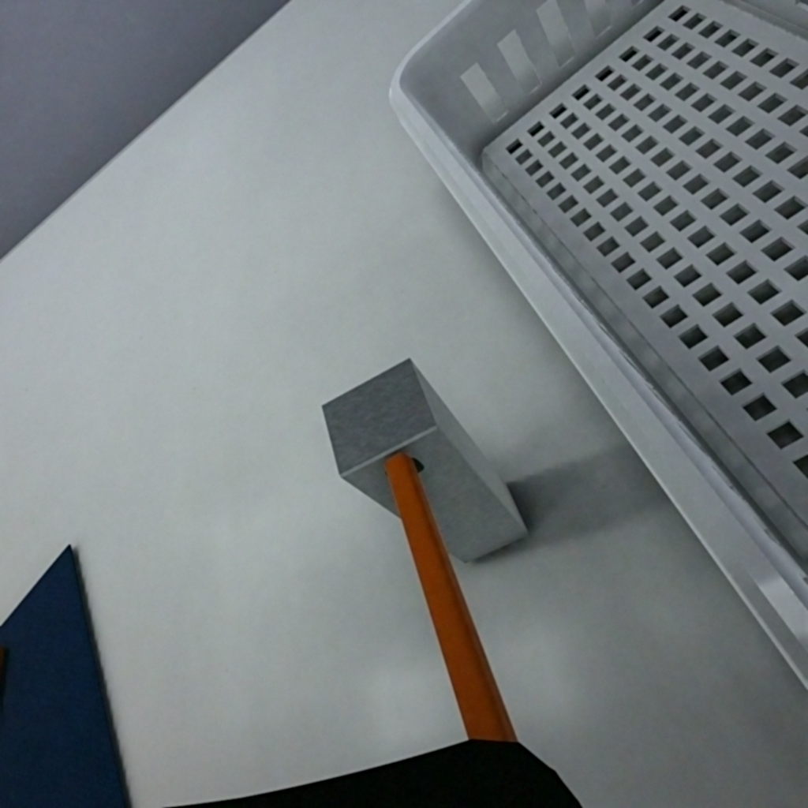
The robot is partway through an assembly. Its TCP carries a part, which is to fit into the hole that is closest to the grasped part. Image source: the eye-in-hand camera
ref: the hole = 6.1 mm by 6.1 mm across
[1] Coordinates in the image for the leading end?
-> (397,459)
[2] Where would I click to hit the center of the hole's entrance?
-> (404,470)
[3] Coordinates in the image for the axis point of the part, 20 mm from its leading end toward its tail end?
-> (437,577)
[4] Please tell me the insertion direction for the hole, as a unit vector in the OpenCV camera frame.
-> [-0.28, -0.77, 0.58]
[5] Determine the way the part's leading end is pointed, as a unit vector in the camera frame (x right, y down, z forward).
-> [-0.29, -0.76, 0.59]
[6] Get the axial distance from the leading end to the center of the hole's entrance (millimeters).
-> 1.2
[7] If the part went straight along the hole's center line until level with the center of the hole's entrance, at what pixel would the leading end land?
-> (395,453)
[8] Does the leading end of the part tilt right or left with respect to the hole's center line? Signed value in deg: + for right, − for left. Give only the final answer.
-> 0
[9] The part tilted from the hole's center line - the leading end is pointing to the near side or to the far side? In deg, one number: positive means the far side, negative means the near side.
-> +1
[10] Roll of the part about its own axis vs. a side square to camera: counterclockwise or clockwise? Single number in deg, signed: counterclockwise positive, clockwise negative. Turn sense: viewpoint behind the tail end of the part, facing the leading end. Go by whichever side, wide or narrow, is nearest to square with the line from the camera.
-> +23
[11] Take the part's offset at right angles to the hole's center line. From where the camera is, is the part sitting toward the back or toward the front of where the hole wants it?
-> front
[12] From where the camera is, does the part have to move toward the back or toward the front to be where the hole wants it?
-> back
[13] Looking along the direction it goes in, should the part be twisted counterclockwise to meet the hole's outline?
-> No.
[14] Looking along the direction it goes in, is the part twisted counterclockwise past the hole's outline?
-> Yes.
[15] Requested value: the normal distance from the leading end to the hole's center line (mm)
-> 6.3
